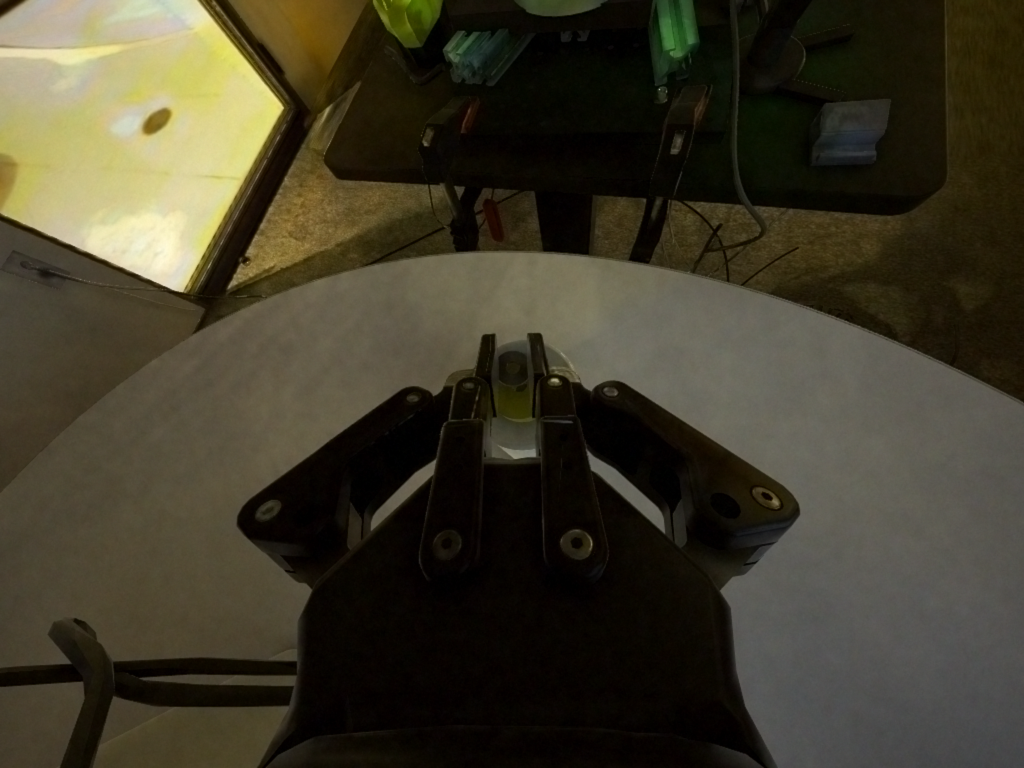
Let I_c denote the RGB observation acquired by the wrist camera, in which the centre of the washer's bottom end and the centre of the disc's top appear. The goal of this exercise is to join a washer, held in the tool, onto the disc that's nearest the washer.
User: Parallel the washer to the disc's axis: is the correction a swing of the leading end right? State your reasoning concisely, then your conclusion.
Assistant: Leading end at (512, 369)
10 mm back along its center line: (512, 361)
If it were straight, that would be at (508, 362)
The difference has a component of 3.7 px right
At about 2.06 px/mm, that's 3.7 / 2.06 = 1.8 mm
Its upper end leans asin(1.8 / 10) = 10° that way, so its leading end points left
Answer: Yes

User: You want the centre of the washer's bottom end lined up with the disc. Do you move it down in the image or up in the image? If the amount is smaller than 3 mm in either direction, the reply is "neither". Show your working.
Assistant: Leading end at (512, 369), disc at (519, 384)
Gap along the axis ≈ 7.2 mm
Pushed straight on, it lands at (515, 373)
Its miss has a component of 11.5 px up in the image
Scale that way ≈ 1.83 px/mm
Offset = 11.5 / 1.83 = 6.3 mm
Answer: Down

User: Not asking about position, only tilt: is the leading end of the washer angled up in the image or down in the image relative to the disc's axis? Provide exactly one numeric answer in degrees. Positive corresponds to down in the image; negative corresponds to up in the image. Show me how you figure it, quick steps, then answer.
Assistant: Leading end at (512, 369)
10 mm back along its center line: (512, 361)
If it were straight, that would be at (508, 362)
The difference has a component of 1.6 px up in the image
At about 1.99 px/mm, that's 1.6 / 1.99 = 0.8 mm
Its upper end leans asin(0.8 / 10) = 5° that way, so its leading end points down in the image
Answer: 5

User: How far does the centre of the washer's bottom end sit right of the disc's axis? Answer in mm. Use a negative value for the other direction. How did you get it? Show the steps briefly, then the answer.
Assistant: Leading end at (512, 369), disc at (519, 384)
Gap along the axis ≈ 7.2 mm
Pushed straight on, it lands at (515, 373)
Its miss has a component of 3.7 px left
Scale that way ≈ 1.87 px/mm
Offset = 3.7 / 1.87 = 2.0 mm
Answer: -2.0

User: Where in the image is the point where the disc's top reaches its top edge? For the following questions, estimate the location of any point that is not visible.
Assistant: (519, 352)

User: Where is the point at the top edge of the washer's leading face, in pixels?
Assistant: (512, 352)

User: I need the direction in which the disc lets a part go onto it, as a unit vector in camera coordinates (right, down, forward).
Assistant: [0.20, 0.26, 0.94]

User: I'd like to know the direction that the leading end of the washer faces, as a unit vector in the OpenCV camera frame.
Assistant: [0.02, 0.34, 0.94]
